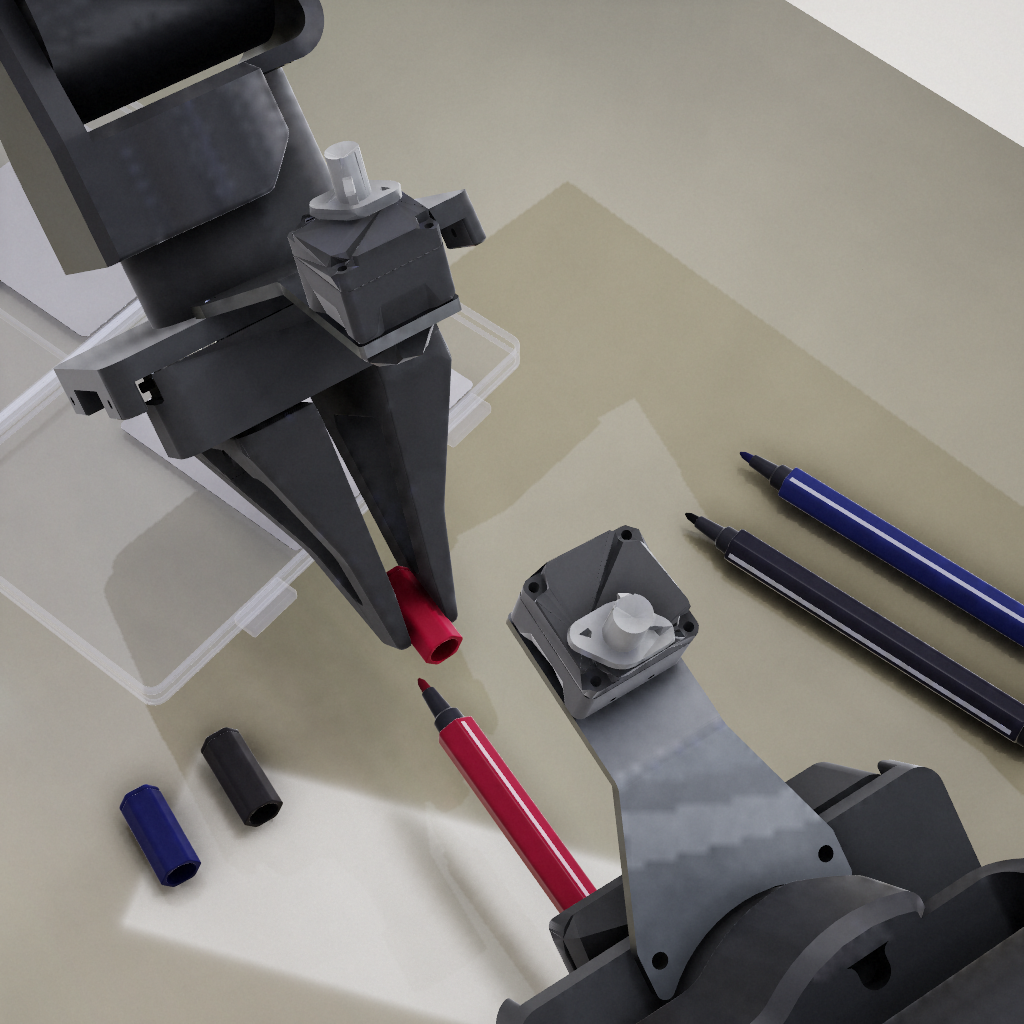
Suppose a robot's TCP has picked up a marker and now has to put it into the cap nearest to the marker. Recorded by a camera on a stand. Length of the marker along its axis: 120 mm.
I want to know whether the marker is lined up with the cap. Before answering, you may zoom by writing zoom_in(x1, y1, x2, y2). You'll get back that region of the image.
zoom_in(310, 590, 510, 790)
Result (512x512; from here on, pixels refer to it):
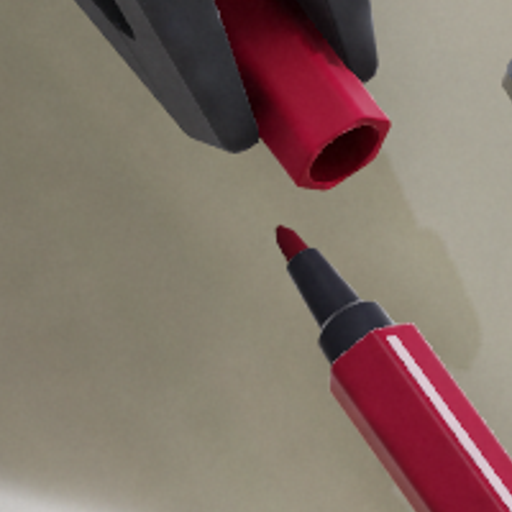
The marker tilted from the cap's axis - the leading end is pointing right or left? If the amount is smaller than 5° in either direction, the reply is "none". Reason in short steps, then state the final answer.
Leading end at (277, 225)
30 mm back along its center line: (438, 450)
If it were straight, that would be at (442, 446)
The difference has a component of 5.1 px left
At about 10.21 px/mm, that's 5.1 / 10.21 = 0.5 mm
Its rear end leans asin(0.5 / 30) = 1° that way, so its leading end points right
=> none
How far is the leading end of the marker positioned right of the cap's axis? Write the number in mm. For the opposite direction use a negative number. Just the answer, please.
-9.7
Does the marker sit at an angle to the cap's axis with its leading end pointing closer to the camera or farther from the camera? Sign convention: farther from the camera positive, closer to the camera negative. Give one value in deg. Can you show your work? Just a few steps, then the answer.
Leading end at (277, 225)
30 mm back along its center line: (438, 450)
If it were straight, that would be at (442, 446)
The difference has a component of 1.2 px farther from the camera
At about 3.96 px/mm, that's 1.2 / 3.96 = 0.3 mm
Its rear end leans asin(0.3 / 30) = 1° that way, so its leading end points closer to the camera
=> -1
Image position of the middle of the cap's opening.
(344, 154)
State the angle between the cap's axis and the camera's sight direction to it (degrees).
64°
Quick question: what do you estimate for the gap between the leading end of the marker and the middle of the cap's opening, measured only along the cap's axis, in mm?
1.4 mm
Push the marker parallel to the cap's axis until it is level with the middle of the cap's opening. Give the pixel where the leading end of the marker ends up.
(269, 215)
